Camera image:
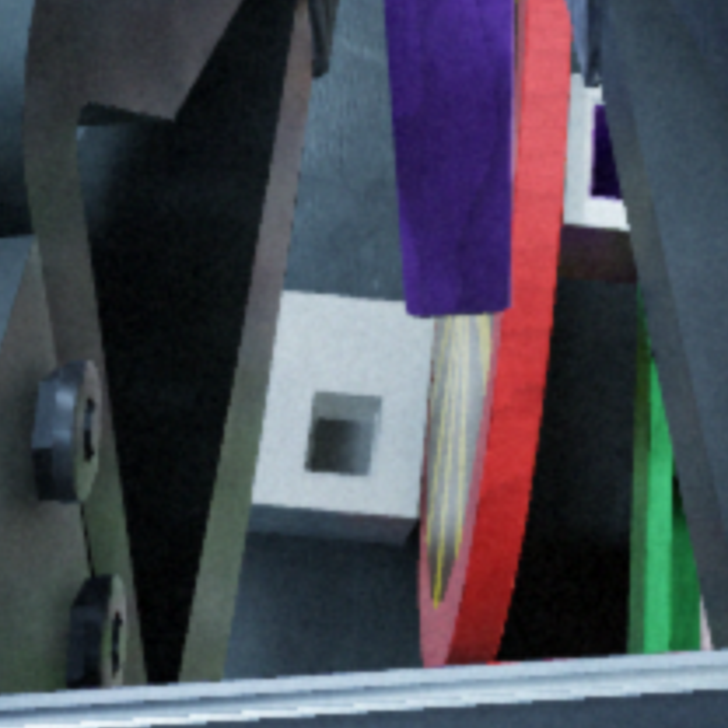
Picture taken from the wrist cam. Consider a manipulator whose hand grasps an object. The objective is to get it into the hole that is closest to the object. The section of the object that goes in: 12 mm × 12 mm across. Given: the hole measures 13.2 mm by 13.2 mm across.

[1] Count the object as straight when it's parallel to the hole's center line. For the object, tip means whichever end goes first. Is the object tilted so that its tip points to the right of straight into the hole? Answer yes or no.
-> yes
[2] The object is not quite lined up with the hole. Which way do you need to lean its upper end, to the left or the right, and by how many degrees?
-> To the right, 7.2°
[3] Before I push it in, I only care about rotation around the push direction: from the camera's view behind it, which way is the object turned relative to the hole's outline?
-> Counterclockwise
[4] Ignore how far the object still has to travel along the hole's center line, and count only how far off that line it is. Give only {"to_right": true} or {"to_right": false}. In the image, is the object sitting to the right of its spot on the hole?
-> {"to_right": true}
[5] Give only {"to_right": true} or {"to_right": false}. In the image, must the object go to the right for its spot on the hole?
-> {"to_right": false}
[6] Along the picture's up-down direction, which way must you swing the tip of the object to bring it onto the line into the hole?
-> Upward
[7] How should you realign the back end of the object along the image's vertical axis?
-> Tilt it down
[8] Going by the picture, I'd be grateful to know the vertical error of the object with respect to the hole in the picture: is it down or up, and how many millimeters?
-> Down, 5.5 mm
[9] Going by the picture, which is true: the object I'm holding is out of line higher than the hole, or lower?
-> lower
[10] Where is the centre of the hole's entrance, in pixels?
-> [344, 433]
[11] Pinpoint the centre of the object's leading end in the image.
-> [457, 278]
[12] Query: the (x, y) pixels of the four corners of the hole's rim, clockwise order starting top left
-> [314, 390], [383, 396], [375, 477], [303, 471]
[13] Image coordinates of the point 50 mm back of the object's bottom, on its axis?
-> [449, 20]
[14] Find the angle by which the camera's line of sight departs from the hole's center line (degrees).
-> 9.4°
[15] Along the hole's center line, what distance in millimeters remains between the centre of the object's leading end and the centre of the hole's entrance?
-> Unclear when looking along the axis: roughly 119 to 154 mm. A side view would help.
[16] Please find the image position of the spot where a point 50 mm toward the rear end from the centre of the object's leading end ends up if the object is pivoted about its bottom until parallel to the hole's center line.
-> [514, 139]
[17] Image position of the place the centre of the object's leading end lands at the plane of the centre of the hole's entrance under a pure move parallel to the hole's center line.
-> [379, 468]
